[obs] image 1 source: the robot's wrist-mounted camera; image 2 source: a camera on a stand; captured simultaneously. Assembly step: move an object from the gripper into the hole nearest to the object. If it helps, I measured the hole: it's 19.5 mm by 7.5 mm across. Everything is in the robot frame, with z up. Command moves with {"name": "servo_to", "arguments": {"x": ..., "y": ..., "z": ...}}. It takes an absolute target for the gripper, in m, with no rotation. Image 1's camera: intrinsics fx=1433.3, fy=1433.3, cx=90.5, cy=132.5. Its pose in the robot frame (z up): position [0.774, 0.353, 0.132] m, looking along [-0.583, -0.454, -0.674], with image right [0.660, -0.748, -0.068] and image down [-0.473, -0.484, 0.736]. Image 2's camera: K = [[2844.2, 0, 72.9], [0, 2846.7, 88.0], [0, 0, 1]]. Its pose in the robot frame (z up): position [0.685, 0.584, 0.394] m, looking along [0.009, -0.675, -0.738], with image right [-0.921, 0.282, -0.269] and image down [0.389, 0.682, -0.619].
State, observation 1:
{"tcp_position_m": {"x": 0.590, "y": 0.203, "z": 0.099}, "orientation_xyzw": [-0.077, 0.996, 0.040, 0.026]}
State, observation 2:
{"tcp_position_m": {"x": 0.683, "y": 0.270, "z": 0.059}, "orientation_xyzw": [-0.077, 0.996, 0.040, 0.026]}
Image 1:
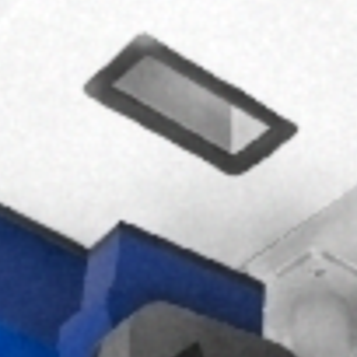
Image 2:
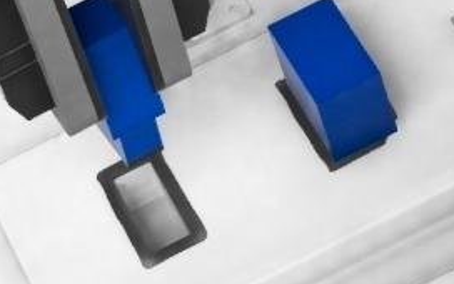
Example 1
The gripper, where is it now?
{"x": 0.683, "y": 0.270, "z": 0.059}

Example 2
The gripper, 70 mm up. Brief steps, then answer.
Now at {"x": 0.683, "y": 0.270, "z": 0.059}
Move by {"x": 0.000, "y": 0.000, "z": 0.070}
x: 0.683 + 0.000 = 0.683
y: 0.270 + 0.000 = 0.270
z: 0.059 + 0.070 = 0.129
So: {"name": "servo_to", "arguments": {"x": 0.683, "y": 0.270, "z": 0.129}}

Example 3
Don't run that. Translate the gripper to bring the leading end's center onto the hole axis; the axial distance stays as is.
{"name": "servo_to", "arguments": {"x": 0.684, "y": 0.269, "z": 0.059}}
